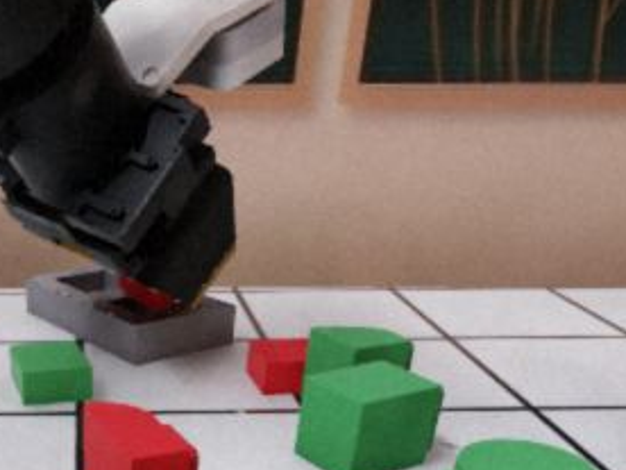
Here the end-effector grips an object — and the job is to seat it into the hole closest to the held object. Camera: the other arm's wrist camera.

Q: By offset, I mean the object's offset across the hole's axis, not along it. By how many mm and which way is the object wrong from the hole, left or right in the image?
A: 3.5 mm right

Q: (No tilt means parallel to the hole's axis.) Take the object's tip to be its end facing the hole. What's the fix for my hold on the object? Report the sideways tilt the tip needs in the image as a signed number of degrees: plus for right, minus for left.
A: -3.3°

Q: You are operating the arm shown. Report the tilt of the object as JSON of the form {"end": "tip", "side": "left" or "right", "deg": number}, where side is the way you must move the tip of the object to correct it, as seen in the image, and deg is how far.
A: {"end": "tip", "side": "left", "deg": 3.3}

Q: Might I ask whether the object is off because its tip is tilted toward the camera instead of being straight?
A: No

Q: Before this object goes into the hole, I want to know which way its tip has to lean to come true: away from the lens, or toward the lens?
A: Toward the lens
